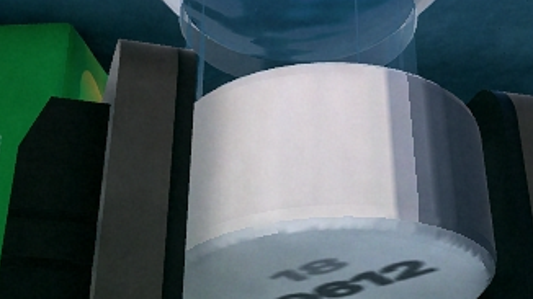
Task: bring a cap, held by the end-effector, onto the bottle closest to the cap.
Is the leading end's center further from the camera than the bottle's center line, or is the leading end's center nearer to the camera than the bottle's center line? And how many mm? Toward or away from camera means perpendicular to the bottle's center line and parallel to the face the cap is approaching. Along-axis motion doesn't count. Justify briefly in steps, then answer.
Leading end at (325, 138), bottle at (299, 123)
Gap along the axis ≈ 2.9 mm
Pushed straight on, it lands at (325, 113)
Its miss has a component of 9.5 px nearer to the camera
Scale that way ≈ 4.83 px/mm
Offset = 9.5 / 4.83 = 2.0 mm
So: nearer, 2.0 mm
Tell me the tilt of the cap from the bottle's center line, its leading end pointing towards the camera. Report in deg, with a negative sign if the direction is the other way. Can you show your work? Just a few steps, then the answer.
Leading end at (325, 138)
10 mm back along its center line: (328, 231)
If it were straight, that would be at (327, 231)
The difference has a component of 0.1 px further from the camera
At about 4.2 px/mm, that's 0.1 / 4.2 = 0.0 mm
Its tail end leans asin(0.0 / 10) = 0° that way
So: 0
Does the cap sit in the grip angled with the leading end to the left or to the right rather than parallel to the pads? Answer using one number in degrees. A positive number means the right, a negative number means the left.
0
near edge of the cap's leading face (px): (326, 55)
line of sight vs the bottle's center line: 61°
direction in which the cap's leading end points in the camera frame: [-0.05, -0.84, 0.54]
